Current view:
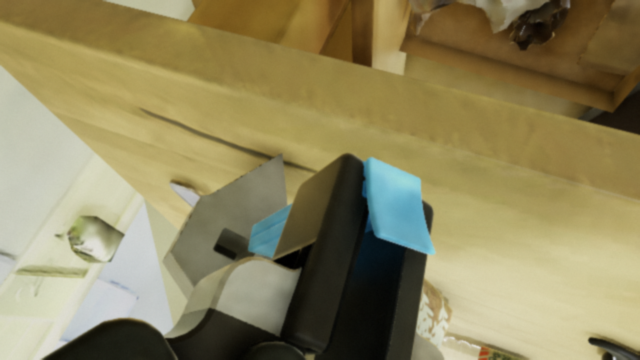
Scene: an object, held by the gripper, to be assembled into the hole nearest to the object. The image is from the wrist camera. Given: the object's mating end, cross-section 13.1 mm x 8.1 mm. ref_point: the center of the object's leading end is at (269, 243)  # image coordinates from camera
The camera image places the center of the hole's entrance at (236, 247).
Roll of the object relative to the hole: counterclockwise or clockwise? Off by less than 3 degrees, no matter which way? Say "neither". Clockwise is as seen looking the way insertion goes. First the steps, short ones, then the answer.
Across its leading end, its midline runs from (267, 257) to (271, 231)
Matched to the hole, that would run from (264, 256) to (274, 232)
So it's rolled about 12° counterclockwise
Answer: counterclockwise

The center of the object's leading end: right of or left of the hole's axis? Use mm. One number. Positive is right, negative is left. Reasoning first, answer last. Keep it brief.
Leading end at (269, 243), hole at (236, 247)
Gap along the axis ≈ 24.6 mm
Pushed straight in, it lands at (249, 251)
Its miss has a component of 12.9 px right
Scale that way ≈ 2.86 px/mm
Offset = 12.9 / 2.86 = 4.5 mm
Answer: 4.5

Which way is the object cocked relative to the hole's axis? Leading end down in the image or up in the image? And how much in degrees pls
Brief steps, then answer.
Leading end at (269, 243)
50 mm back along its center line: (374, 195)
If it were straight, that would be at (344, 214)
The difference has a component of 23.2 px up in the image
At about 4.93 px/mm, that's 23.2 / 4.93 = 4.7 mm
Its back end leans asin(4.7 / 50) = 5° that way, so its leading end points down in the image
Answer: down, 5 degrees

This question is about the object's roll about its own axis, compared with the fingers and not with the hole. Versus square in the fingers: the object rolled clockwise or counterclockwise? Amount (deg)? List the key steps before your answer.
Across its leading end, its midline runs from (267, 257) to (271, 231)
Square in the fingers, that would run from (264, 256) to (274, 231)
So it's rolled about 11° counterclockwise
Answer: counterclockwise, 11 degrees

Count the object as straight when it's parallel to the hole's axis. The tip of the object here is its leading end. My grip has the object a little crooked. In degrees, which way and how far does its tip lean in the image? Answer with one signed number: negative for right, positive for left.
9°

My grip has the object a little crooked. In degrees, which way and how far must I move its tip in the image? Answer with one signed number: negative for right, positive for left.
-9°

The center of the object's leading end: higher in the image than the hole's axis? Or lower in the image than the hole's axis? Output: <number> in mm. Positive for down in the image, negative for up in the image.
1.4

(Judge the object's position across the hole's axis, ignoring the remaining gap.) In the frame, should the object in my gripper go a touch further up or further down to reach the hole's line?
up
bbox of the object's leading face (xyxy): [246, 224, 290, 262]
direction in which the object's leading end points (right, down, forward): [-0.52, 0.32, 0.79]
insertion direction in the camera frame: [-0.39, 0.25, 0.89]
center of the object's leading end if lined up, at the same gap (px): (254, 238)
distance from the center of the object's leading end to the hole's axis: 4.7 mm
